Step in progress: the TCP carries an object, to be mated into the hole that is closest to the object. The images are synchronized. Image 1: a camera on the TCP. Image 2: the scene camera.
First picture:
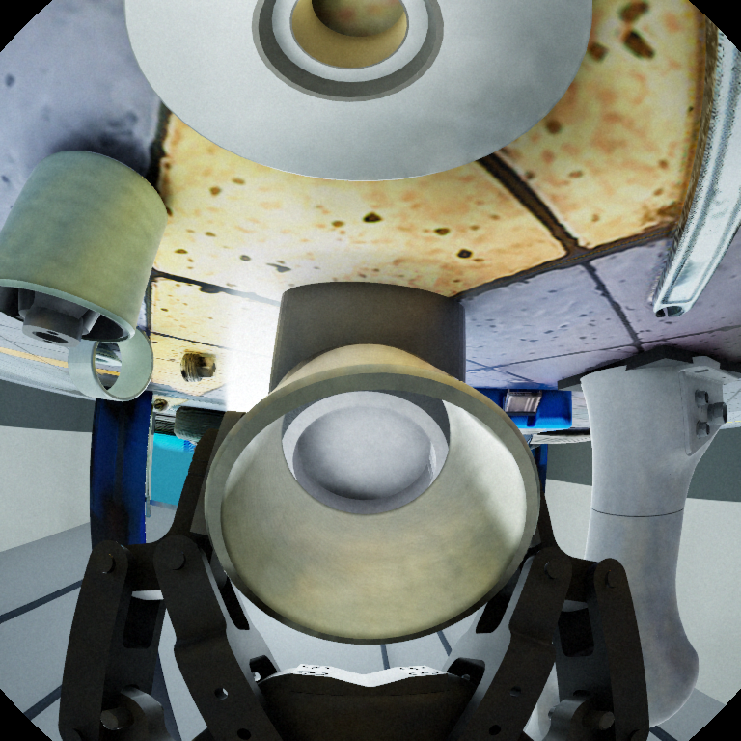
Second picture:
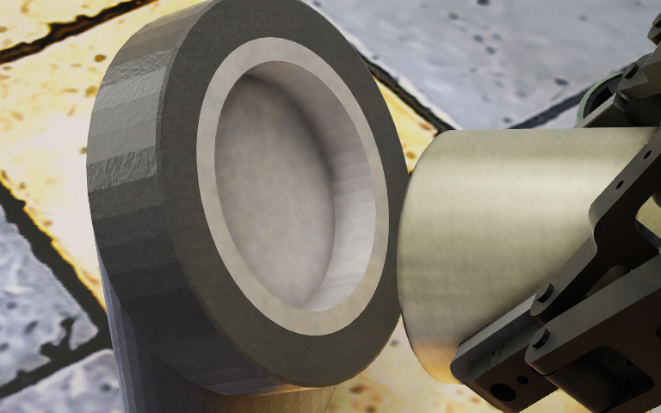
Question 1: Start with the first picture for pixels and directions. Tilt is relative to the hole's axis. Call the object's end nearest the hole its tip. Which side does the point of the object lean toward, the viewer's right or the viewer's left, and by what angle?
The viewer's left, 1.8°

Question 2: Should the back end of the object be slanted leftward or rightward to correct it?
It should be slanted leftward.

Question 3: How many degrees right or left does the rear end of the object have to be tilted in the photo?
1.8° left.

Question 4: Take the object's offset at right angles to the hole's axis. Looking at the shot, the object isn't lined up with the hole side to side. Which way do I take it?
Left

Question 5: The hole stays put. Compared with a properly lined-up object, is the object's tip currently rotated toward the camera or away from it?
The tip is rotated 13.6° away from the camera.

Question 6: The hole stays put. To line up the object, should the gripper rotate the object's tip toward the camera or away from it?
Rotate the tip 13.6° toward the camera.

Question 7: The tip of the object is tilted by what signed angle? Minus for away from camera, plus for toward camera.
-13.6°

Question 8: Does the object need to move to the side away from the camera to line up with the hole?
Yes

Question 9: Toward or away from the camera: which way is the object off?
Toward the camera

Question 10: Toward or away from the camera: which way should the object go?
Away from the camera
